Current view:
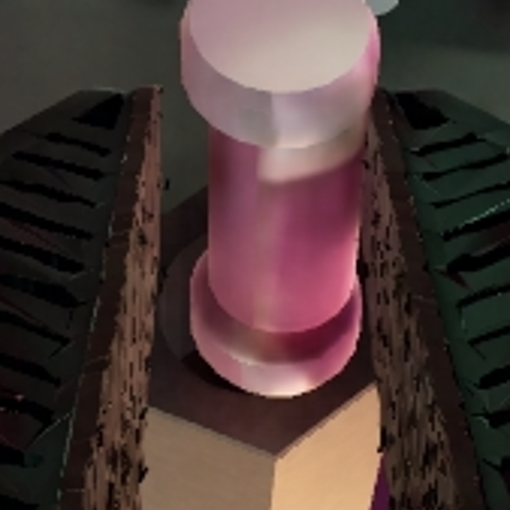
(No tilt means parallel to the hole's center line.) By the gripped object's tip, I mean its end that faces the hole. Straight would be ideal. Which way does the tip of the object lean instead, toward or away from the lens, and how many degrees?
Toward the lens, 6°

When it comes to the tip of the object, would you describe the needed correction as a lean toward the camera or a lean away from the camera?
Away

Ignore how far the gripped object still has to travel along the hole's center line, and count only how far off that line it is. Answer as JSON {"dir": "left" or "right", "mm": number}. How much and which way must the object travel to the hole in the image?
{"dir": "left", "mm": 2}

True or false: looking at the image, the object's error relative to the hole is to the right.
True

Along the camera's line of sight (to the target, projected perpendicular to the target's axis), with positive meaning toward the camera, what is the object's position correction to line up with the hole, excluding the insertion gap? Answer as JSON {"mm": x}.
{"mm": -2}
